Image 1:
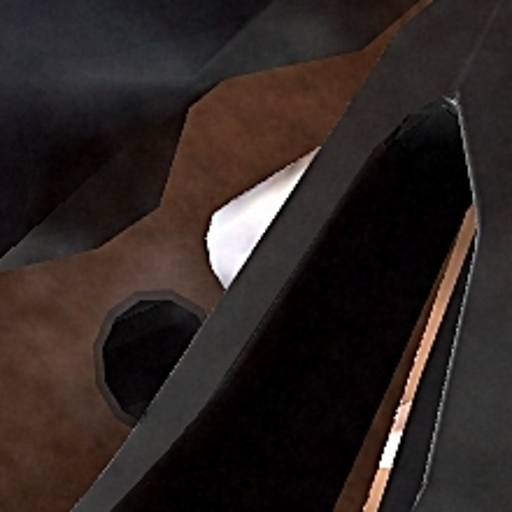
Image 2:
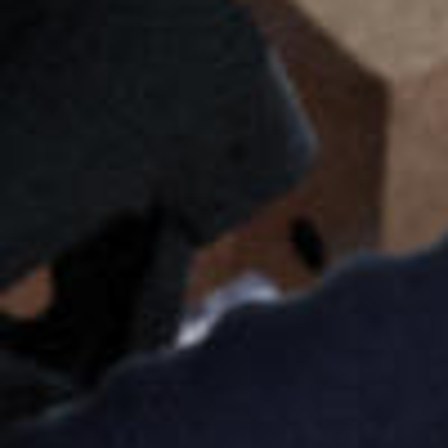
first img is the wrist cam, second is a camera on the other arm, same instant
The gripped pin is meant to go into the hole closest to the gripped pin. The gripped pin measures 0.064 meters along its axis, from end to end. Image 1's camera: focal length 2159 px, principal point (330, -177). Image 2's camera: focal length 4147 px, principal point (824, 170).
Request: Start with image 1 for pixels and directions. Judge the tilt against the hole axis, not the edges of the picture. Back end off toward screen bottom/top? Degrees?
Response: Toward screen top, 5°
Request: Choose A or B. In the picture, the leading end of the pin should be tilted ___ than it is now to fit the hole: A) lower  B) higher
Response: B
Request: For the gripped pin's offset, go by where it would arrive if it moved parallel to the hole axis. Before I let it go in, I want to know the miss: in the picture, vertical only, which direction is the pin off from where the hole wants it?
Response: Up
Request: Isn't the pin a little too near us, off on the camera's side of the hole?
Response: No
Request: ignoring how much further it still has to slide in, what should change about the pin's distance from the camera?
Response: make it closer
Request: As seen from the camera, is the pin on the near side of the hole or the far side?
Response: far
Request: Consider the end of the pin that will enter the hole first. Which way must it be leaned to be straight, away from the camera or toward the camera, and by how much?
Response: Away from the camera, 14°
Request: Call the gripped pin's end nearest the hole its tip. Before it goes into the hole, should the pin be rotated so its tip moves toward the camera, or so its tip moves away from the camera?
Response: It should be rotated so its tip moves away from the camera.
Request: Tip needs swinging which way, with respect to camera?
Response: Away from the camera.
